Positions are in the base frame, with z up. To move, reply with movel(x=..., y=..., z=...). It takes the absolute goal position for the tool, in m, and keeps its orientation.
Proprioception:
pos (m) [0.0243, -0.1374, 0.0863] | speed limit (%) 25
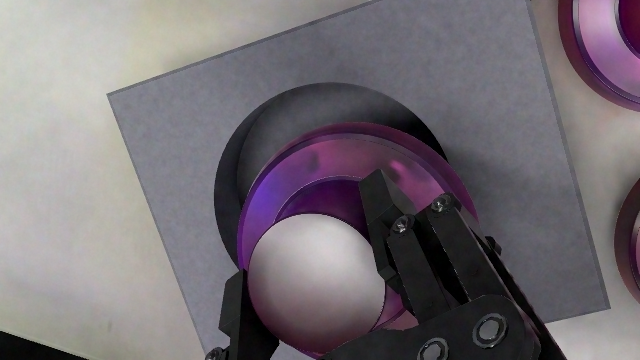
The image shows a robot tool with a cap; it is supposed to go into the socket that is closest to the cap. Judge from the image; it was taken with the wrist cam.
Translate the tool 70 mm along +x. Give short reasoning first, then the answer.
Now at [0.0243, -0.1374, 0.0863]
Move by [0.0700, 0.0000, 0.0000]
x: 0.0243 + 0.0700 = 0.0943
y: -0.1374 + 0.0000 = -0.1374
z: 0.0863 + 0.0000 = 0.0863
Answer: movel(x=0.0943, y=-0.1374, z=0.0863)
